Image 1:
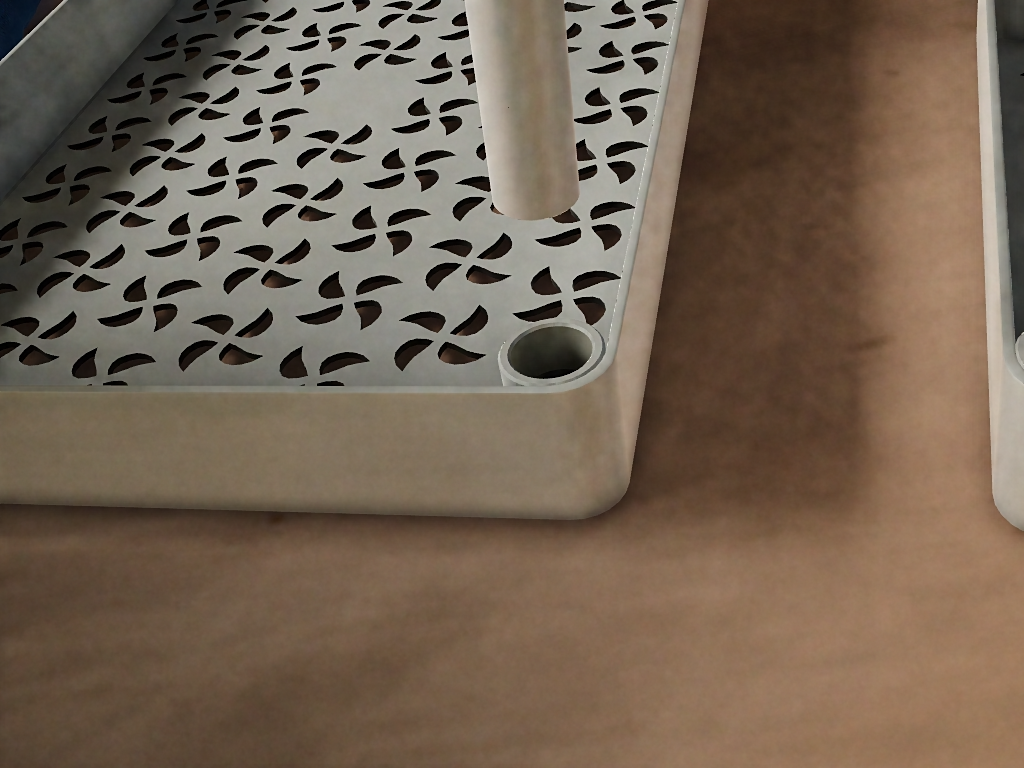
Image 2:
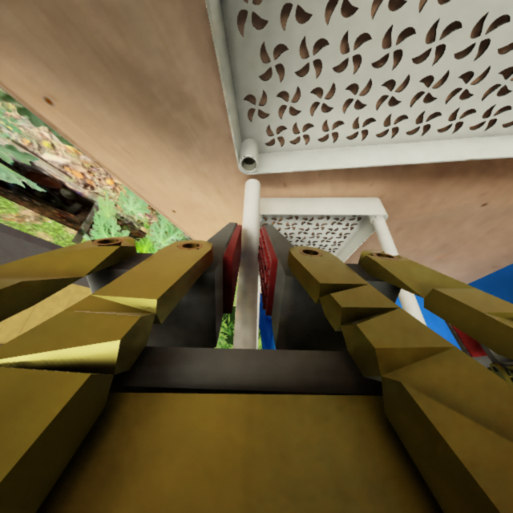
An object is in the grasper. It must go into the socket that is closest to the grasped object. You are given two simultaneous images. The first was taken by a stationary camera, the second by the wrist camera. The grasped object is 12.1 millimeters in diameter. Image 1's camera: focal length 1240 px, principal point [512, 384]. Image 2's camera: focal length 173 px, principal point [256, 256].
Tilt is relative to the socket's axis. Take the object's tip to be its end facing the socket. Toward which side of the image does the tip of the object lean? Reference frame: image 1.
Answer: Left

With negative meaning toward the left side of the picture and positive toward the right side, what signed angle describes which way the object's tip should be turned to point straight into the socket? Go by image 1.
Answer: +3°

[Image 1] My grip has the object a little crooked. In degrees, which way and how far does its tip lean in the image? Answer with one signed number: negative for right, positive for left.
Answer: 3°

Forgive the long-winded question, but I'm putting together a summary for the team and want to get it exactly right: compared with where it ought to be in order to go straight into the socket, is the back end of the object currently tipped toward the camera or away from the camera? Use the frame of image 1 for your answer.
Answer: Toward

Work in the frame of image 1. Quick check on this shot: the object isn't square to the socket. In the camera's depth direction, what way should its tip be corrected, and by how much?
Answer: Toward the camera, 2°

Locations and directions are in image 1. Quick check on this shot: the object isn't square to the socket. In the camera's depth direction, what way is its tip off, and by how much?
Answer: Away from the camera, 2°

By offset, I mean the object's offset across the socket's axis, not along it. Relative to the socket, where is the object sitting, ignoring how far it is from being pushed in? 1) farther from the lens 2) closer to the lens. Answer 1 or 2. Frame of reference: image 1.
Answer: 1

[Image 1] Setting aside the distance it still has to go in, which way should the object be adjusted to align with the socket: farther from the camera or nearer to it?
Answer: Nearer

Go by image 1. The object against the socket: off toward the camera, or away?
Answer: away

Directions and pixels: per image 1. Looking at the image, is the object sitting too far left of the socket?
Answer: No

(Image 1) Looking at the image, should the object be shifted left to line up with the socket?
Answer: Yes

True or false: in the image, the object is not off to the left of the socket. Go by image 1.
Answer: True
